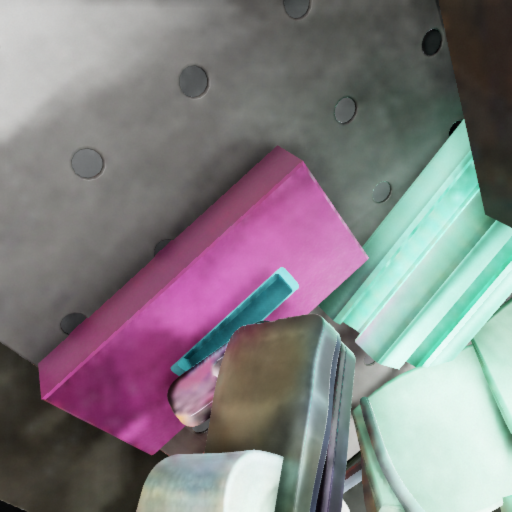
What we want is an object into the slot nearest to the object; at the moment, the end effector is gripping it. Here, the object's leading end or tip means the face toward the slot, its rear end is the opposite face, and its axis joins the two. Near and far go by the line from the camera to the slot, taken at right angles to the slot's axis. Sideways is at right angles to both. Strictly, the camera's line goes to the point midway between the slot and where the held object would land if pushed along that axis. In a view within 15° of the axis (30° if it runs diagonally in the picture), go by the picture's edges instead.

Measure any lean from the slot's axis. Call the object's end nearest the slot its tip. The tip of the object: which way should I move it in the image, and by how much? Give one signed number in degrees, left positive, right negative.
-3.0°
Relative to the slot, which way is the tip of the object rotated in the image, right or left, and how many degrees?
Left, 3.0 degrees
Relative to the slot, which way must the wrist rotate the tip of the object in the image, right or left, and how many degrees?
Right, 3.0 degrees
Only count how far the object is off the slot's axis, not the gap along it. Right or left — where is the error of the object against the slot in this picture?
Left
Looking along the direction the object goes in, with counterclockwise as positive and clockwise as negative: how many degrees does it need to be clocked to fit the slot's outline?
12.1°
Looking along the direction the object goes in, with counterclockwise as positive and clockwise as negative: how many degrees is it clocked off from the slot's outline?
-12.1°
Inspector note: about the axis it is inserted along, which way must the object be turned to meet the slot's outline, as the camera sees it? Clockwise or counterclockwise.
counterclockwise
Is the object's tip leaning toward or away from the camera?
It's leaning away from the camera.
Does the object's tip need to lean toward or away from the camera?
It needs to lean toward the camera.
